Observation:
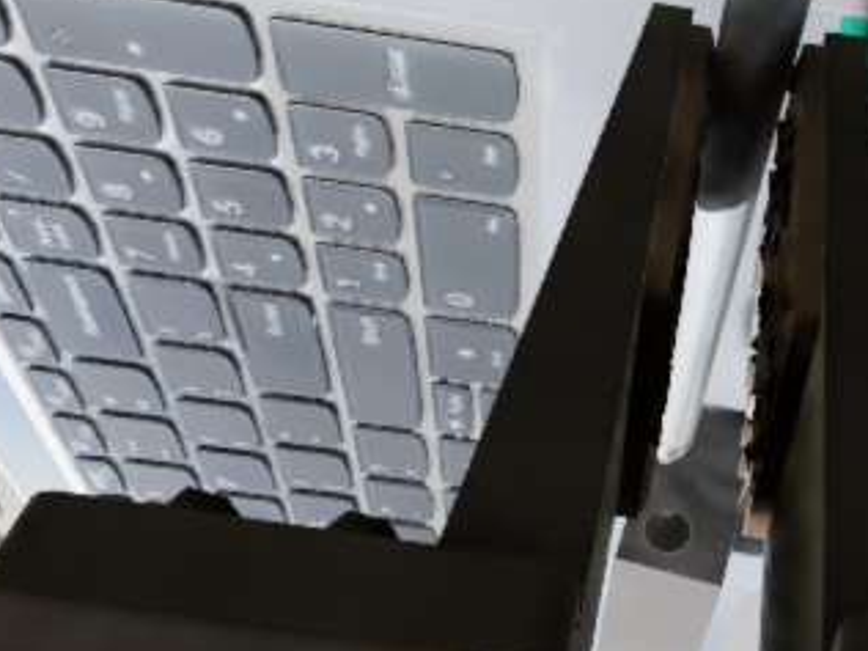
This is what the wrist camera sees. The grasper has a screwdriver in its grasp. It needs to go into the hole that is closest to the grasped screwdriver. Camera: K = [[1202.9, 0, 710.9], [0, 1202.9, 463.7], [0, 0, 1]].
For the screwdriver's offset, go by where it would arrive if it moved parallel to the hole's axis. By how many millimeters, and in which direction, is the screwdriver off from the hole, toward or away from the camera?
3.0 mm away from the camera
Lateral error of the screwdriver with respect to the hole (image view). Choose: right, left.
Left
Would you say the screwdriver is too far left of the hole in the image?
Yes
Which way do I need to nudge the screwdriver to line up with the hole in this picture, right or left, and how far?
Right, 3.4 mm
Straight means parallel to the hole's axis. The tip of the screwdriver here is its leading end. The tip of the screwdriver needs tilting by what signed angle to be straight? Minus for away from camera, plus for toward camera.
+11°
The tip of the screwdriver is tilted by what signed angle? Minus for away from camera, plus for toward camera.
-11°
